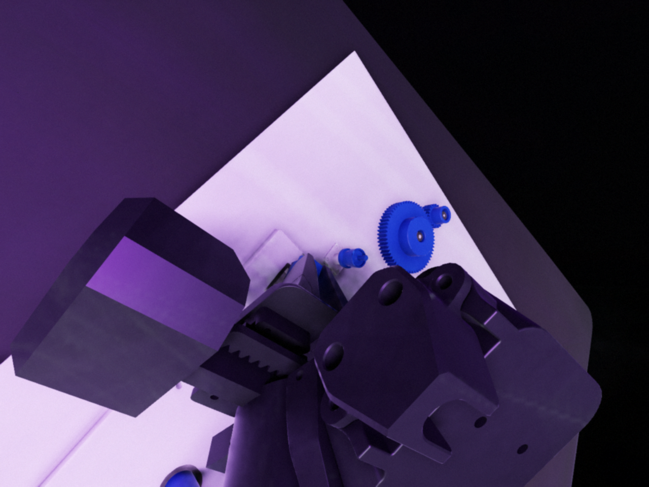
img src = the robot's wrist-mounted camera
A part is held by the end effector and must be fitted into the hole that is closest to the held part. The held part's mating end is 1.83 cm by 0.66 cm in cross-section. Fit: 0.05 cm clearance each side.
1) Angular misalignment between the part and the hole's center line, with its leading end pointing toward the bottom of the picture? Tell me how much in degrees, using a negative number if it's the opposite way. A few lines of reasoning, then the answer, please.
Leading end at [290, 276]
10 mm back along its center line: [299, 274]
If it were straight, that would be at [298, 277]
The difference has a component of 3.1 px toward the top of the picture
At about 1.65 px/mm, that's 3.1 / 1.65 = 1.9 mm
Its rear end leans asin(1.9 / 10) = 11° that way, so its leading end points toward the bottom of the picture
Answer: 11

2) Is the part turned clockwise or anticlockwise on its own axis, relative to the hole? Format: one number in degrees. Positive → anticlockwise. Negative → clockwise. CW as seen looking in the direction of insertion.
9

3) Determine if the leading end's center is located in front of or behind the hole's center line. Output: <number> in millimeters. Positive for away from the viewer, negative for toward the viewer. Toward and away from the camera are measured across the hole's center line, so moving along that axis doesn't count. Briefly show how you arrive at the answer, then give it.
Leading end at [290, 276], hole at [282, 282]
Gap along the axis ≈ 5.7 mm
Pushed straight in, it lands at [285, 276]
Its miss has a component of 3.0 px away from the viewer
Scale that way ≈ 1.37 px/mm
Offset = 3.0 / 1.37 = 2.2 mm
Answer: 2.2

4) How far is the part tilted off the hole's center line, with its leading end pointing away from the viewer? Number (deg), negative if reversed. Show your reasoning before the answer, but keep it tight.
Leading end at [290, 276]
10 mm back along its center line: [299, 274]
If it were straight, that would be at [298, 277]
The difference has a component of 1.0 px away from the viewer
At about 1.41 px/mm, that's 1.0 / 1.41 = 0.7 mm
Its rear end leans asin(0.7 / 10) = 4° that way, so its leading end points toward the viewer
Answer: -4

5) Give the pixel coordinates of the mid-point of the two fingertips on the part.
[310, 264]

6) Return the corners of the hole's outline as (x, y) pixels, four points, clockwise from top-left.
[287, 267], [295, 274], [277, 297], [269, 290]

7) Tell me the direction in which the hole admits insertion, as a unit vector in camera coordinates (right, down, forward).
[-0.57, 0.06, 0.82]

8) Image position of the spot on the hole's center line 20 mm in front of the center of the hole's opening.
[298, 283]

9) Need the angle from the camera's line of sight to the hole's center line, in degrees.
28°

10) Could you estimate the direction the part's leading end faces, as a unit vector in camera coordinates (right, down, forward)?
[-0.63, 0.24, 0.74]
